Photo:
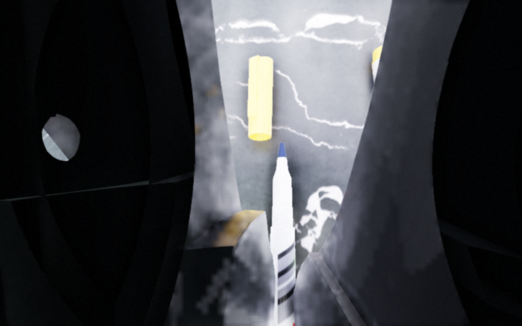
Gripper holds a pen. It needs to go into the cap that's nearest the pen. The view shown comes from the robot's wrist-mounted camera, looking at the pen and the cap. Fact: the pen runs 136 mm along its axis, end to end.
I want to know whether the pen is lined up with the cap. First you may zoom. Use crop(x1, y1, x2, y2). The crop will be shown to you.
crop(200, 90, 330, 220)
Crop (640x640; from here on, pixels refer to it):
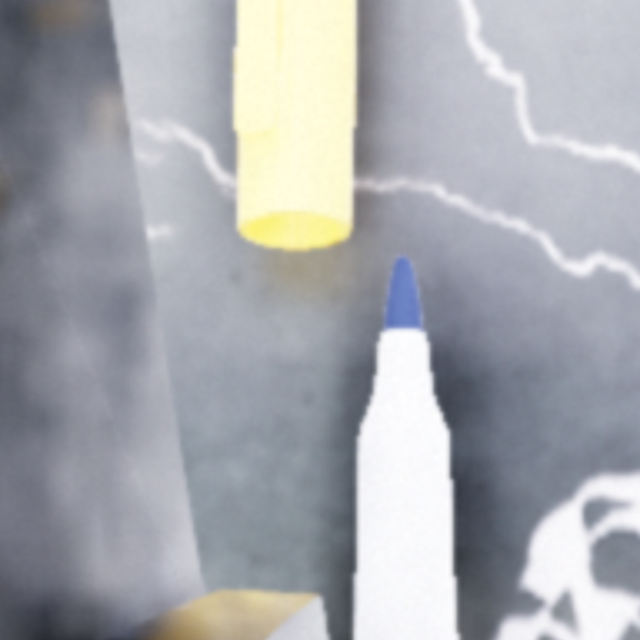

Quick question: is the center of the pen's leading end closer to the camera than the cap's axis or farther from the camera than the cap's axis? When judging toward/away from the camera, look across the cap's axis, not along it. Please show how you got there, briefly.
Leading end at (402, 256), cap at (294, 231)
Gap along the axis ≈ 3.2 mm
Pushed straight in, it lands at (402, 223)
Its miss has a component of 8.4 px closer to the camera
Scale that way ≈ 3.65 px/mm
Offset = 8.4 / 3.65 = 2.3 mm
Answer: closer

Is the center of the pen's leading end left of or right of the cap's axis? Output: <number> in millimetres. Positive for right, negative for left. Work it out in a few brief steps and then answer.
Leading end at (402, 256), cap at (294, 231)
Gap along the axis ≈ 3.2 mm
Pushed straight in, it lands at (402, 223)
Its miss has a component of 108.2 px right
Scale that way ≈ 10.61 px/mm
Offset = 108.2 / 10.61 = 10.2 mm
Answer: 10.2

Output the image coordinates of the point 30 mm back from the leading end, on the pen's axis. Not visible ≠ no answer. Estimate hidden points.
(404, 589)

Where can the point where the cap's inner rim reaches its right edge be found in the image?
(343, 231)

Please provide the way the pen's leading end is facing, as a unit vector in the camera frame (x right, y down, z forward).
[0.02, -0.97, 0.24]

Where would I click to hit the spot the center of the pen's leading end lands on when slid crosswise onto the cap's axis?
(293, 263)
